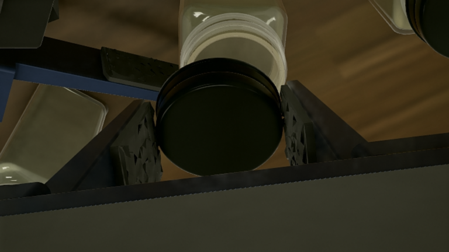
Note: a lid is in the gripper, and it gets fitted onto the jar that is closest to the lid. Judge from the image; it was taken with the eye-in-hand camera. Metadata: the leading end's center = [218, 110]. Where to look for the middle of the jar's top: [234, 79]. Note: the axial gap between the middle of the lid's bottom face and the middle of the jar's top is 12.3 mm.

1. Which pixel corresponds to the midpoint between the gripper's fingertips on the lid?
[220, 130]
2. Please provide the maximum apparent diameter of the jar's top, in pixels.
103 px
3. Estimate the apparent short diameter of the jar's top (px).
90 px
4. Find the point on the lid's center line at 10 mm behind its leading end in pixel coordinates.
[219, 129]
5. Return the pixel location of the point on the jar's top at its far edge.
[237, 122]
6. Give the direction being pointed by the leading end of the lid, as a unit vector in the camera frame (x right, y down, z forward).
[-0.03, -0.63, 0.78]
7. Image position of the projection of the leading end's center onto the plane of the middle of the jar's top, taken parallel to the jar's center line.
[217, 92]
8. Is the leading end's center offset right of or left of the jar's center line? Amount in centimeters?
Left, 0.63 cm
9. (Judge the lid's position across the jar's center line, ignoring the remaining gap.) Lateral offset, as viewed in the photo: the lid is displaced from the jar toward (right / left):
Left
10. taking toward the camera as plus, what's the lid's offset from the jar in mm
-4.4 mm
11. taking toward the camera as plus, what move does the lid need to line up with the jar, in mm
+4.4 mm
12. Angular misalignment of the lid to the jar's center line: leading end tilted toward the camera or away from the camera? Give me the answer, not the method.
Toward
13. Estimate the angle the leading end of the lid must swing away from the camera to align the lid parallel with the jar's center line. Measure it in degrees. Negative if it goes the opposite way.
6
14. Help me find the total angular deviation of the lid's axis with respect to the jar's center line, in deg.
6 deg
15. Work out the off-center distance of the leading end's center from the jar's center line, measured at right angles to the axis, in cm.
0.77 cm
